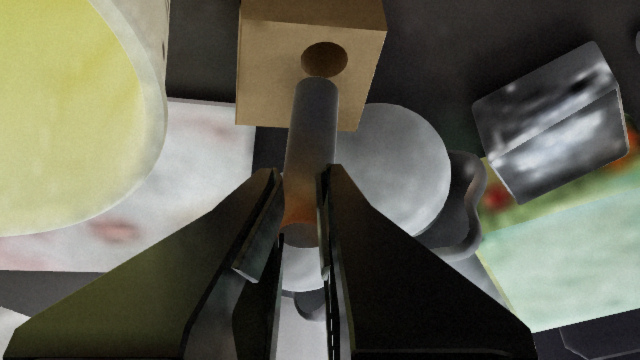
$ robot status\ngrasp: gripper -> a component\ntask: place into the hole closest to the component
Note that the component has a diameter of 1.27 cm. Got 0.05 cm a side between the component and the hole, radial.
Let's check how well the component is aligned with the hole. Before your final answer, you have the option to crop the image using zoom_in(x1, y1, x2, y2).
zoom_in(220, 20, 450, 250)
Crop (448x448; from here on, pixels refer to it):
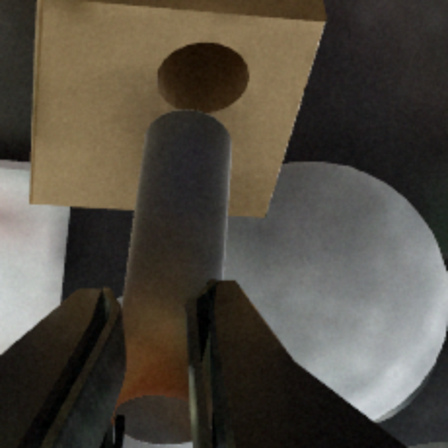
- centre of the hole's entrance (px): (202, 79)
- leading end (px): (188, 140)
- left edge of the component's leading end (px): (144, 140)
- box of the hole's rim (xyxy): [156, 42, 249, 113]
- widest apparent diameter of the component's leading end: 88 px
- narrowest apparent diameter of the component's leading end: 63 px
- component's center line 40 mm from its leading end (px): (165, 366)
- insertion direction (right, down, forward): [-0.06, -0.80, 0.59]
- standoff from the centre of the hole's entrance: 9.6 mm
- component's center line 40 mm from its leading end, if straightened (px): (207, 369)
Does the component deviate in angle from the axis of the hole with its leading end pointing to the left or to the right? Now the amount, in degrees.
right, 7°
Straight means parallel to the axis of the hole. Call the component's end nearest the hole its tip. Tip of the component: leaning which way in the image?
Right
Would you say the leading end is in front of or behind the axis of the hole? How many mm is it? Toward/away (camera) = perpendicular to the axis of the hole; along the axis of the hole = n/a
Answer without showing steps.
behind, 2.7 mm
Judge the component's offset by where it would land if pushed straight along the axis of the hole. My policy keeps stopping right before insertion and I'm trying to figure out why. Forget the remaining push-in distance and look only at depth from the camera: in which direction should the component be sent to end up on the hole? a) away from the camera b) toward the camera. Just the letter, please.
b
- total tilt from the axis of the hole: 7°
